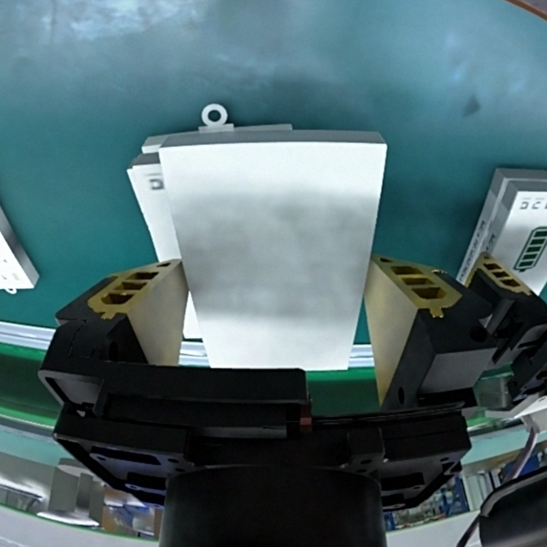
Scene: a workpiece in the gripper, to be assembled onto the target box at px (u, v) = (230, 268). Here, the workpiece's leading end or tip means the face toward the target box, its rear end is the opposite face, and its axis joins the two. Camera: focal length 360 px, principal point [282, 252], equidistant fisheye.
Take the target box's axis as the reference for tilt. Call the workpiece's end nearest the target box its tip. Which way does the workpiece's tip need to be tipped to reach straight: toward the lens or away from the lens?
Toward the lens, by 4°.
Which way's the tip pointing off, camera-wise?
Away from the camera.
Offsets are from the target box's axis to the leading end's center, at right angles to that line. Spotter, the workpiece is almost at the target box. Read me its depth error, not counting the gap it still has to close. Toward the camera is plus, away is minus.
+21.7 mm
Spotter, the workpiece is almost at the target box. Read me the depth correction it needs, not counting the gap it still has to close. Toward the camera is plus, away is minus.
-21.7 mm
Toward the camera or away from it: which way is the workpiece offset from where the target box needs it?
Toward
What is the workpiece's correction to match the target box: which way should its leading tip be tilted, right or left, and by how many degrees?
Left, 4 degrees
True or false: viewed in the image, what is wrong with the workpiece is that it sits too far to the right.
True
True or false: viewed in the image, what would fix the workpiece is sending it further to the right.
False
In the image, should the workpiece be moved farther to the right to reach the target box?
No
